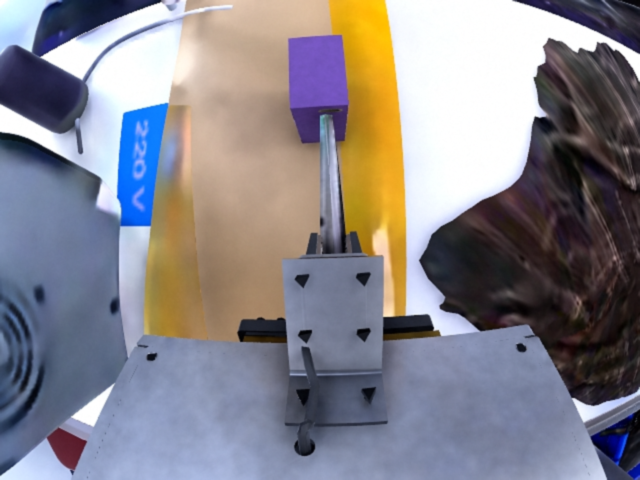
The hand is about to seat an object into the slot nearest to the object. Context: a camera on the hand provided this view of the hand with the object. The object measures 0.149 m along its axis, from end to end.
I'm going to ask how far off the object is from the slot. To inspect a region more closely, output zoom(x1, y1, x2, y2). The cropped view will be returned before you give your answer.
zoom(290, 80, 390, 180)
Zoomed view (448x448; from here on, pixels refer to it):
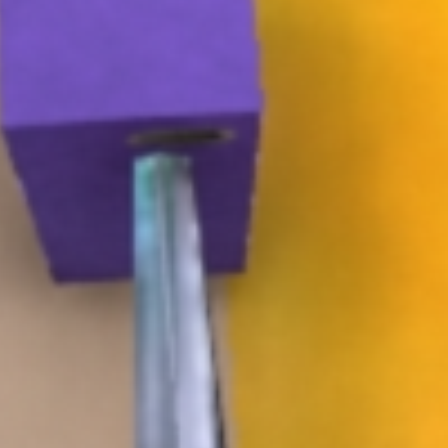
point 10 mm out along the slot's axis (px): (185, 203)
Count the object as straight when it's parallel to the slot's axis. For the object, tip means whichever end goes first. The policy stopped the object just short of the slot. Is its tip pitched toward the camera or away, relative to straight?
Its tip is pitched toward the camera.
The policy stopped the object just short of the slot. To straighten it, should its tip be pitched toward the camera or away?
Its tip should be pitched away from the camera.
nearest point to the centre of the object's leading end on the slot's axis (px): (181, 152)
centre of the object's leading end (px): (162, 154)
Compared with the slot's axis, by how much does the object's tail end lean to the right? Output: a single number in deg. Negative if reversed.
-0.1
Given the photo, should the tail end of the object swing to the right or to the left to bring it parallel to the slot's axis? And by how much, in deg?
right, 0.1°
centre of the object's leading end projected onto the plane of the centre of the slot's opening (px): (161, 139)
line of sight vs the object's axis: 72.0°
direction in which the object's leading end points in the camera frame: [-0.05, -0.99, -0.09]
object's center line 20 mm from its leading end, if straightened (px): (170, 290)
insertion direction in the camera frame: [-0.05, -1.00, -0.01]
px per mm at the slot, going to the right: 7.3
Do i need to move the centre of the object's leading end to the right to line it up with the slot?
yes
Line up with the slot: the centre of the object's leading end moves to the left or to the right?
right
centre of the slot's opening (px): (180, 137)
